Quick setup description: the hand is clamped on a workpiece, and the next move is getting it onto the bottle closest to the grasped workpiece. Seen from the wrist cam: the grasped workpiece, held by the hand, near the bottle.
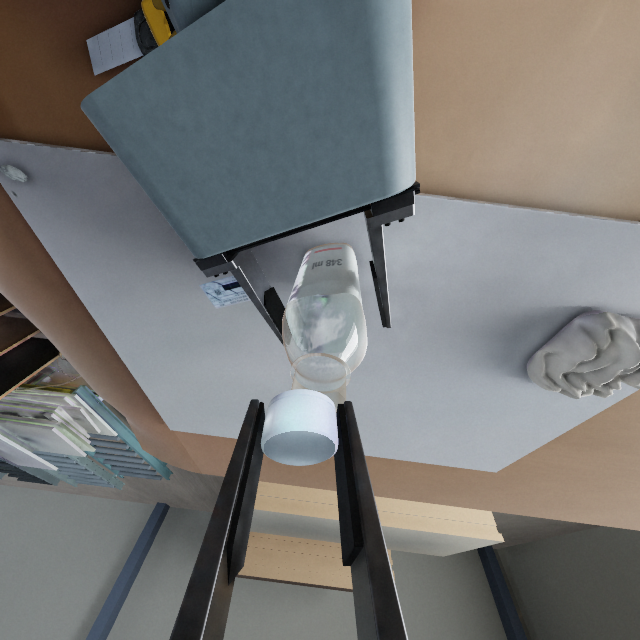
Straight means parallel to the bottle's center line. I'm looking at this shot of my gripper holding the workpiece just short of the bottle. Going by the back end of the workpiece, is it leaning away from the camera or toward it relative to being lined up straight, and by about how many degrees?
Toward the camera, 4°
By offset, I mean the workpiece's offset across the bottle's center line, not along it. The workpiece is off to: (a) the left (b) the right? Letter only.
a
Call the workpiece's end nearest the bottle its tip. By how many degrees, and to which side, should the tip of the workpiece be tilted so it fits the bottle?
6° to the right
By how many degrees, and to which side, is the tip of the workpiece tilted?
6° to the left
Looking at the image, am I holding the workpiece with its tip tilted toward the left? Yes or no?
Yes
